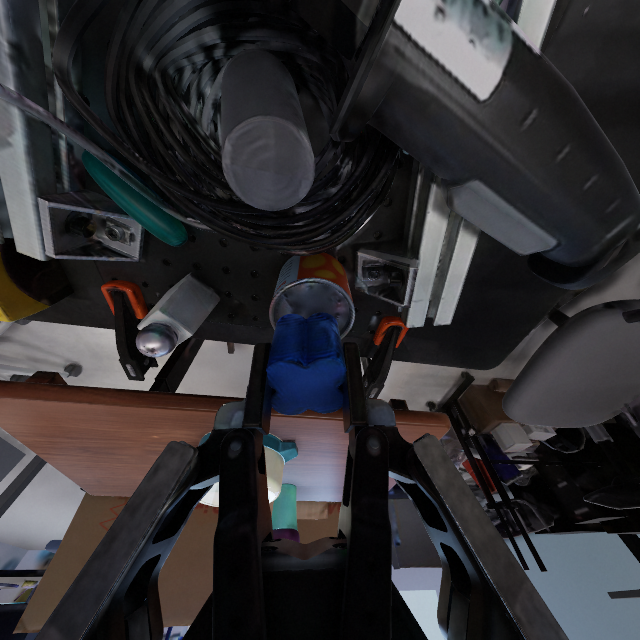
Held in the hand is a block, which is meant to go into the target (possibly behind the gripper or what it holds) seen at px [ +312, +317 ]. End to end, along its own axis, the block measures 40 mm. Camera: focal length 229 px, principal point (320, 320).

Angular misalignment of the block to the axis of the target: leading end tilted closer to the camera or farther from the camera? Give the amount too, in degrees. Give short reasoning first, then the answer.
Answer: If it were straight, the block would be seen about 42° from end-on
It's seen about 36° from end-on
Its tail end leans 42 - 36 = 6° closer to the camera, so its leading end points farther from the camera
=> farther, 6°

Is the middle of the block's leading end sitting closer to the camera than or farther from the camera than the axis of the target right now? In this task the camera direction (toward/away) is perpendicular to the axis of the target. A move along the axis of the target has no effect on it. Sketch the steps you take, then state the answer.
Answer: Leading end at (307, 338), target at (312, 317)
Gap along the axis ≈ 33.7 mm
Pushed straight in, it lands at (308, 307)
Its miss has a component of 9.6 px closer to the camera
Scale that way ≈ 1.1 px/mm
Offset = 9.6 / 1.1 = 8.7 mm
=> closer
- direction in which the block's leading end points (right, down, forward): [-0.04, -0.52, 0.85]
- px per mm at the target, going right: 1.3
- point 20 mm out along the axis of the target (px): (312, 334)
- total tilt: 6°
